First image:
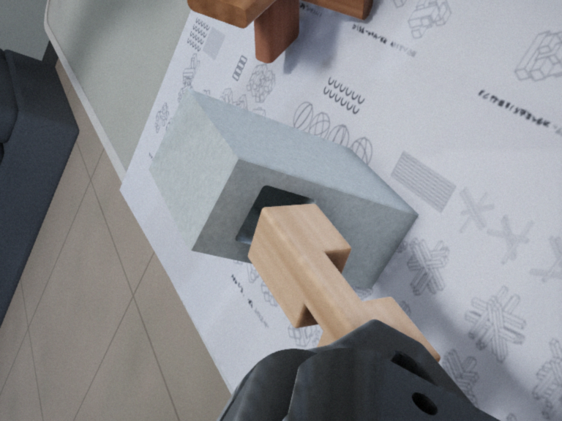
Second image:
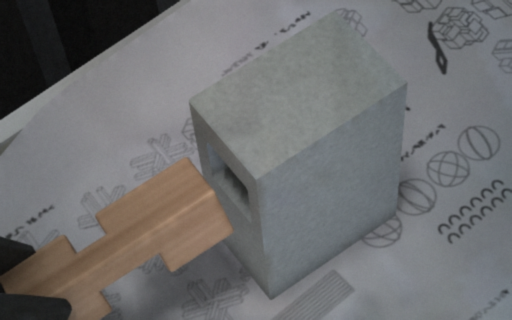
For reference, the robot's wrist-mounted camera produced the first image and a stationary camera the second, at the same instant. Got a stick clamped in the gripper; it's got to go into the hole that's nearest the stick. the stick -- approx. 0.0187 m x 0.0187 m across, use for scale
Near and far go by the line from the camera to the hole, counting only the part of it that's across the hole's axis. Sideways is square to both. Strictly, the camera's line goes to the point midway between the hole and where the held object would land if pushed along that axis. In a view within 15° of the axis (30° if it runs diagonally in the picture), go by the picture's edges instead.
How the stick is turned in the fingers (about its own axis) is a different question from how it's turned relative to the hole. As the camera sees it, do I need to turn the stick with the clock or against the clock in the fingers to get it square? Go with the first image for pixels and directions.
with

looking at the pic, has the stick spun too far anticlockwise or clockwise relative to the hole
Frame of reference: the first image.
anticlockwise

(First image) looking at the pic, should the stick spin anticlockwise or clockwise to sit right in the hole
clockwise

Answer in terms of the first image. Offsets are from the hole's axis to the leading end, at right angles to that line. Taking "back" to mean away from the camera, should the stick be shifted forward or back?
back

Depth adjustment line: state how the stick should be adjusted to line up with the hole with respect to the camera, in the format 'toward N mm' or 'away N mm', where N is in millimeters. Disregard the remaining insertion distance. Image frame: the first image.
away 1.7 mm

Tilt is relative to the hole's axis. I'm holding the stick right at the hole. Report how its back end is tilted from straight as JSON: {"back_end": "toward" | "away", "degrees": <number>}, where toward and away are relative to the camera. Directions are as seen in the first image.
{"back_end": "away", "degrees": 7}
